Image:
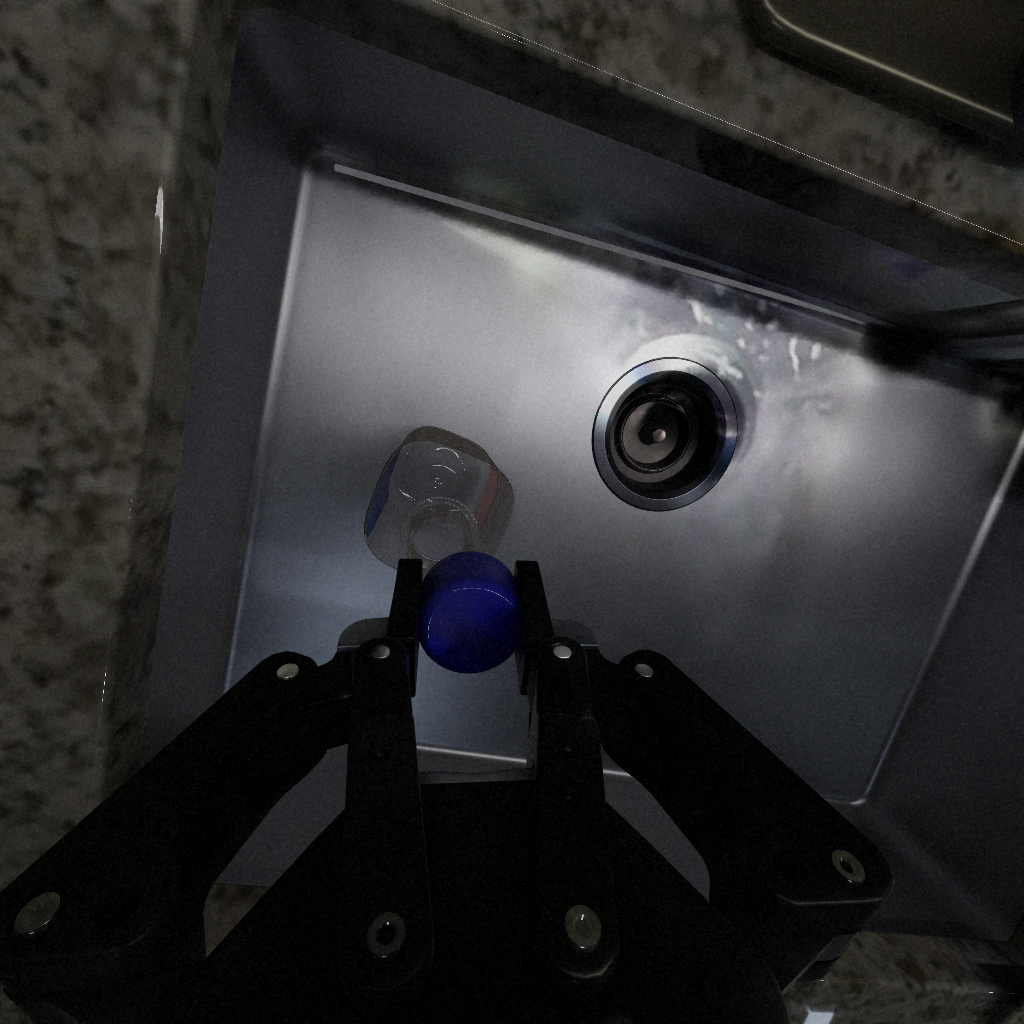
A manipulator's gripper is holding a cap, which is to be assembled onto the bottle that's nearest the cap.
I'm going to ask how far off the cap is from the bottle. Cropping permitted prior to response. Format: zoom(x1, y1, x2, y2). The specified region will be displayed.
zoom(340, 470, 550, 680)
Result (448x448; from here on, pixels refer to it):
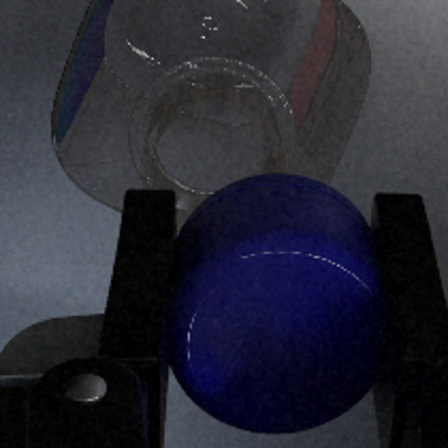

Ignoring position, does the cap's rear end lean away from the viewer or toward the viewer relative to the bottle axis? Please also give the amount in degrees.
away, 4.2°

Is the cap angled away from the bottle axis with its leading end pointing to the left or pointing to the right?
right

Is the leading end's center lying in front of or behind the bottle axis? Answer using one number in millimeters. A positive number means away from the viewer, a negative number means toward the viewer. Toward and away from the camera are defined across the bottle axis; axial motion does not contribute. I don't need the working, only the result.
7.1

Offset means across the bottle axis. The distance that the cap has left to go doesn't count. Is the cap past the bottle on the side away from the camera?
Yes

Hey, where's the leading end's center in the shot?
(275,268)

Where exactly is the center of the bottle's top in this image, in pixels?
(214,168)

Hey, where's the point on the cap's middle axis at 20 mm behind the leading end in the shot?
(280,336)

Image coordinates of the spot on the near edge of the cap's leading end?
(268,172)

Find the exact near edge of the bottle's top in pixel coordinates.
(208,98)

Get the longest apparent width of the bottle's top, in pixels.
146 px

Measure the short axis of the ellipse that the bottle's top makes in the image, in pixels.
136 px

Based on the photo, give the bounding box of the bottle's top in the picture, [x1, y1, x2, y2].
[140, 98, 286, 236]

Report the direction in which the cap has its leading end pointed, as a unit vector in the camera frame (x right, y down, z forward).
[-0.11, -0.30, 0.95]

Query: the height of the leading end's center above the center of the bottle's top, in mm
30.6 mm

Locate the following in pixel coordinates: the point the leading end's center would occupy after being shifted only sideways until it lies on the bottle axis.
(214,229)

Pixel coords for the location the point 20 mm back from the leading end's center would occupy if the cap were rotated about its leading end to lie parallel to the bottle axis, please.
(284,326)

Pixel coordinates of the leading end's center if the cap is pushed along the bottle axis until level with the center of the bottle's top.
(265,202)

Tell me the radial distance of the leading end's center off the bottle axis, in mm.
11.2 mm
